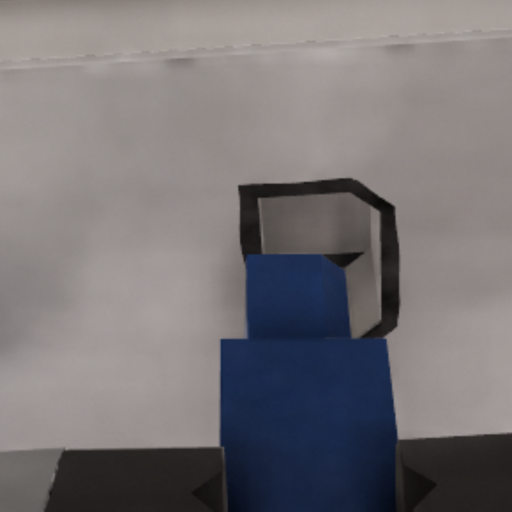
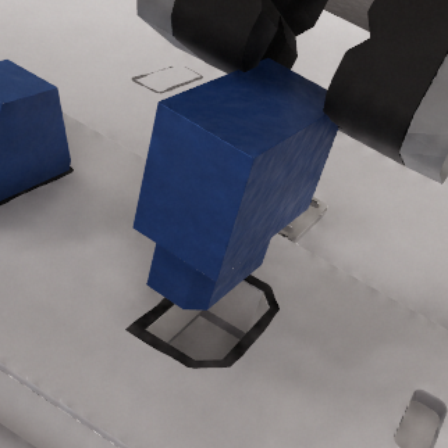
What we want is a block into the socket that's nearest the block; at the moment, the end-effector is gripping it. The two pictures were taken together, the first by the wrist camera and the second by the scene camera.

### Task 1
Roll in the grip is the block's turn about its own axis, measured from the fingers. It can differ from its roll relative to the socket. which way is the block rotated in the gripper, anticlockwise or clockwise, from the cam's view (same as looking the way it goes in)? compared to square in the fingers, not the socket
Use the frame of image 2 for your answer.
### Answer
clockwise
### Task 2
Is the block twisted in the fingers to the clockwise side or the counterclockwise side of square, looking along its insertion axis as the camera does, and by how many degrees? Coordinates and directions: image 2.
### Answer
the clockwise side, 3 degrees
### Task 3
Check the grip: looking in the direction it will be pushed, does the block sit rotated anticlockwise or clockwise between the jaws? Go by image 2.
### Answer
It sits rotated clockwise between the jaws.
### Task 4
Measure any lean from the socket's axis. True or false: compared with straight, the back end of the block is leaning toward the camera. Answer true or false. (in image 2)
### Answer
true
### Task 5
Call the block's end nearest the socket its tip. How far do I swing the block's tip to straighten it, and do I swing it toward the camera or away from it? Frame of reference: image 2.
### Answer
4°, toward the camera
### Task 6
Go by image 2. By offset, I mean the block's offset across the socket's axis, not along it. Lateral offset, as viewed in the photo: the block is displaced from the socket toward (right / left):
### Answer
Left
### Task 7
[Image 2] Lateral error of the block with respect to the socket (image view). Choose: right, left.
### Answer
Left
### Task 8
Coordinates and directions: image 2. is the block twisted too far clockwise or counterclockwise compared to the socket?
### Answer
clockwise
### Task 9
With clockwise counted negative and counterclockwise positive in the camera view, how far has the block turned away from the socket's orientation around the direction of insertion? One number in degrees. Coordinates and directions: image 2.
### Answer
-4°
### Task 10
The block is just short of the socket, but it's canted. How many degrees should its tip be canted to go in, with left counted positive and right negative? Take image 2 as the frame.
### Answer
+2°
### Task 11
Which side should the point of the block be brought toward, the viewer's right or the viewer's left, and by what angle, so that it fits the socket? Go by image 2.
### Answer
The viewer's left, 2°
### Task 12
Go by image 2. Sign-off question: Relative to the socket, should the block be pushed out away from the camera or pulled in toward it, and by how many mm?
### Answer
In toward the camera, 1.5 mm
